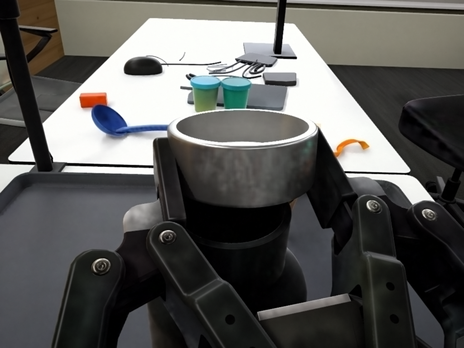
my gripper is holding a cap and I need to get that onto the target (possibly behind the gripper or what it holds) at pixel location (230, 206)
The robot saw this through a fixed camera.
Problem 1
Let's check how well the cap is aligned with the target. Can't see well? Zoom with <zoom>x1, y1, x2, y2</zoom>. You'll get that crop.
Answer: <zoom>130, 60, 370, 300</zoom>
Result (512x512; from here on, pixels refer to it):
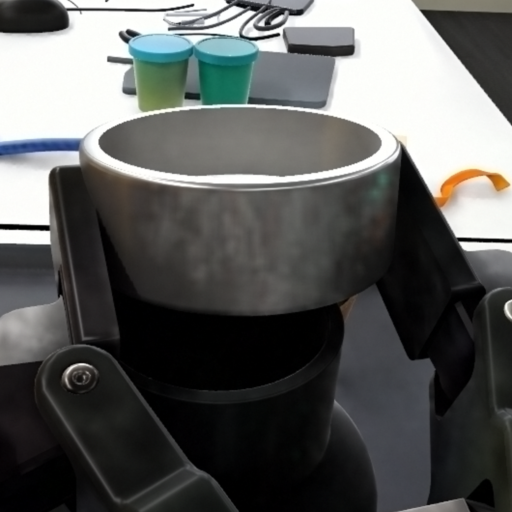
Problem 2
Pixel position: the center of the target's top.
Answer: (213, 312)
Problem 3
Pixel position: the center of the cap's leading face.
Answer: (238, 251)
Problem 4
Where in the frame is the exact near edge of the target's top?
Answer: (206, 402)
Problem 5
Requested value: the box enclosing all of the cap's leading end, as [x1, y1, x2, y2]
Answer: [87, 202, 390, 320]
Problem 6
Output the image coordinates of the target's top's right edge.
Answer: (345, 319)
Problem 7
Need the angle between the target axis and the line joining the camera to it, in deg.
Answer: 54
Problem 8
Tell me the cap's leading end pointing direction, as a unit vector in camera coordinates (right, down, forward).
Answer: [0.00, 0.93, 0.37]
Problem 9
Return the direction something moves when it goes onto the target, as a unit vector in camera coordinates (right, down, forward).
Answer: [-0.04, 0.85, 0.52]
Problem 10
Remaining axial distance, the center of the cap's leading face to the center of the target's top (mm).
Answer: 8.7 mm
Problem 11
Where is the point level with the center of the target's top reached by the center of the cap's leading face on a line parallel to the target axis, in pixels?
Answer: (236, 289)
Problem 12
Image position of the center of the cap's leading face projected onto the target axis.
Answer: (215, 272)
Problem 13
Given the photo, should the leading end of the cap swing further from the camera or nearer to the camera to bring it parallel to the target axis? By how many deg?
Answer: 10° further
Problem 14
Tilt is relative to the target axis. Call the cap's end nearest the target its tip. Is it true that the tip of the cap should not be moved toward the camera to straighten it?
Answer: Yes
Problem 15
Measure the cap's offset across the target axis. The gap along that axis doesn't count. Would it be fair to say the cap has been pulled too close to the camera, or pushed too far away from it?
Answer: pushed
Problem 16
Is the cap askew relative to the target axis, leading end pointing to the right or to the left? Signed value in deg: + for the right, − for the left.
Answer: +3
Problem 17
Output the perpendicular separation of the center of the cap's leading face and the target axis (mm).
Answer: 8.7
